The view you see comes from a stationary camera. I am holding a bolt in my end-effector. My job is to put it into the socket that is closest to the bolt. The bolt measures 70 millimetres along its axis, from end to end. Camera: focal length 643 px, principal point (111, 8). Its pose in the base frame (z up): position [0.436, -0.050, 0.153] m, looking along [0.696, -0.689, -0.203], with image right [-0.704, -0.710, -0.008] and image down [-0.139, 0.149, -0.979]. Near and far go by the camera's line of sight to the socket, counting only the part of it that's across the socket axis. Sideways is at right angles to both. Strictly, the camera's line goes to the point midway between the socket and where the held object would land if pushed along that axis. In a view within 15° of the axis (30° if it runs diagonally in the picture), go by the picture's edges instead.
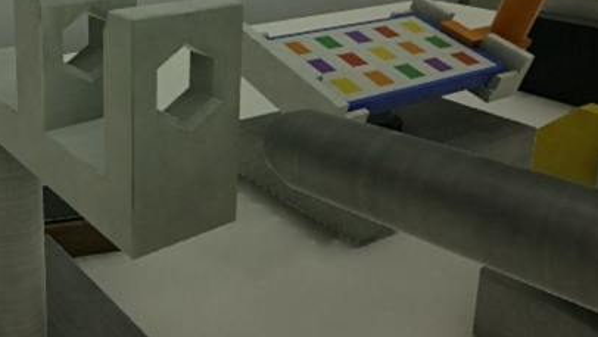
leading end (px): (279, 139)
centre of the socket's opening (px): (190, 85)
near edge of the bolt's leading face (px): (260, 131)
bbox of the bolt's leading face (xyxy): [257, 106, 300, 172]
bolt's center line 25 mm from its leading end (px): (564, 236)
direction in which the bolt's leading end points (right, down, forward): [-0.60, -0.12, 0.79]
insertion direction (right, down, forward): [-0.53, -0.17, 0.83]
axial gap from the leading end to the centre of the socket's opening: 18.4 mm
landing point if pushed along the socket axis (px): (169, 90)
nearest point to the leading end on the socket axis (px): (302, 132)
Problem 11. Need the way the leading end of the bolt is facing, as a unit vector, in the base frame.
[0.99, -0.14, -0.04]
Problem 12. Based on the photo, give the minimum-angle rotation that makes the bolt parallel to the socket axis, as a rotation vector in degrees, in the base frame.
[-1, -2, -5]
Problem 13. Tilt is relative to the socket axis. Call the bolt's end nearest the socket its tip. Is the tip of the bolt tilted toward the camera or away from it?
toward
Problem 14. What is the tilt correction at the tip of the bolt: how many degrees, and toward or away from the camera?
3° away from the camera
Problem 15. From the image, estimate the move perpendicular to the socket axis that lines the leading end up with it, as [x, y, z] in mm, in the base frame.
[-0.7, -3.2, 0.0]
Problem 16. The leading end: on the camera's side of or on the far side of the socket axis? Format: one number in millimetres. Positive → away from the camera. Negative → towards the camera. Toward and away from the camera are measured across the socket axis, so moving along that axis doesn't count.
-2.9
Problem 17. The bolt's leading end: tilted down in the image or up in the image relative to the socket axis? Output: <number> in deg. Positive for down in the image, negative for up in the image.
4
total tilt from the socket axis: 5°
